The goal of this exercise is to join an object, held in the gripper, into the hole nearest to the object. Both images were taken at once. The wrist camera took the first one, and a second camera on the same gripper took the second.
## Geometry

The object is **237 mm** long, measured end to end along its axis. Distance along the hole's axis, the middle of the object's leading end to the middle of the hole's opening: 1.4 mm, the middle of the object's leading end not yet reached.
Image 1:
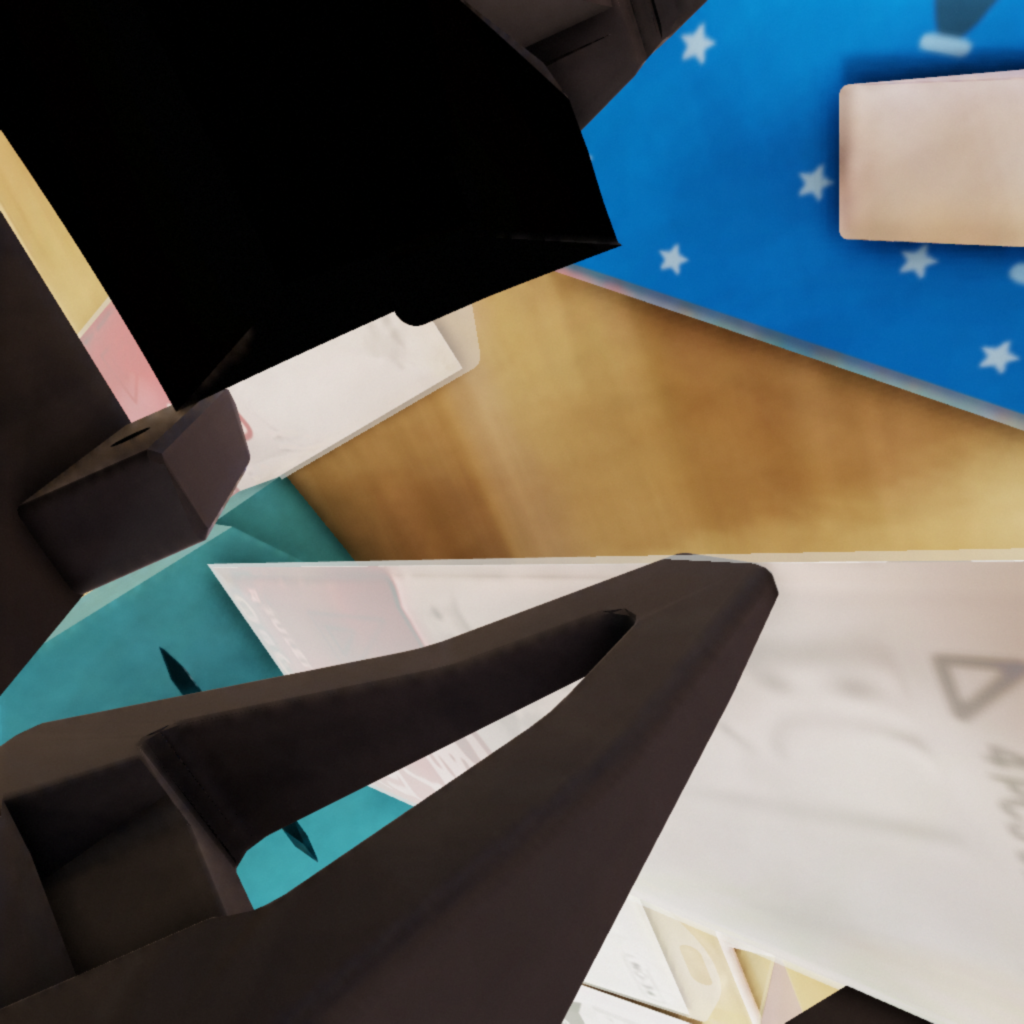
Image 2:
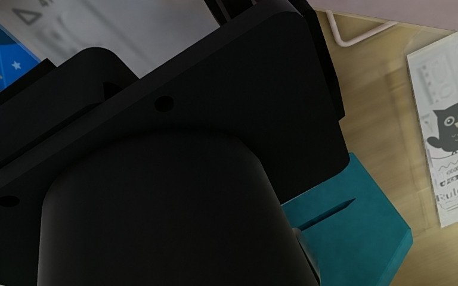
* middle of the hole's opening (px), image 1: x=242, y=760
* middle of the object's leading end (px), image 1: x=285, y=678
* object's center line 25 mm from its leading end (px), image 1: x=321, y=687
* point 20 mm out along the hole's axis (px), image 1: x=259, y=781
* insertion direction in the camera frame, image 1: [-0.52, -0.02, 0.85]
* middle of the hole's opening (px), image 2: x=304, y=226
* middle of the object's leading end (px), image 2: x=276, y=209
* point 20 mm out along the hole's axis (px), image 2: x=296, y=217
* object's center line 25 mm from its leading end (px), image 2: x=262, y=192
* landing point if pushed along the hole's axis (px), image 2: x=276, y=209
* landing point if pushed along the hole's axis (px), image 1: x=284, y=677
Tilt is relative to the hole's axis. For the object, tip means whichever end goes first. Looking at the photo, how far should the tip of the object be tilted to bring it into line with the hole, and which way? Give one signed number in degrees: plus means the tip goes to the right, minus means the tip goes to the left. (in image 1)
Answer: 7°
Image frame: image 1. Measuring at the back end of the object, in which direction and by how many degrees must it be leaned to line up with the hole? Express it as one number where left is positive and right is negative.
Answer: +7°
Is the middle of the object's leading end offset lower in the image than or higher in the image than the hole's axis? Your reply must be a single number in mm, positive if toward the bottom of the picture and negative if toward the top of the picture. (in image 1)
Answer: -23.3
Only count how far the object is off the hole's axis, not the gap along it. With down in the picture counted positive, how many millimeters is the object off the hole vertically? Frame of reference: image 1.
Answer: -23.3 mm
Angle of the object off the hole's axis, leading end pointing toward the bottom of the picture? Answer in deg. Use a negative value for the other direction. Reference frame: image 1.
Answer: +5
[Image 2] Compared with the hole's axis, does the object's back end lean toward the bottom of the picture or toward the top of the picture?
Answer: up
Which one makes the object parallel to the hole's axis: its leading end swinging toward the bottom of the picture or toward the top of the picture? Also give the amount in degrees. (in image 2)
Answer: 8° up
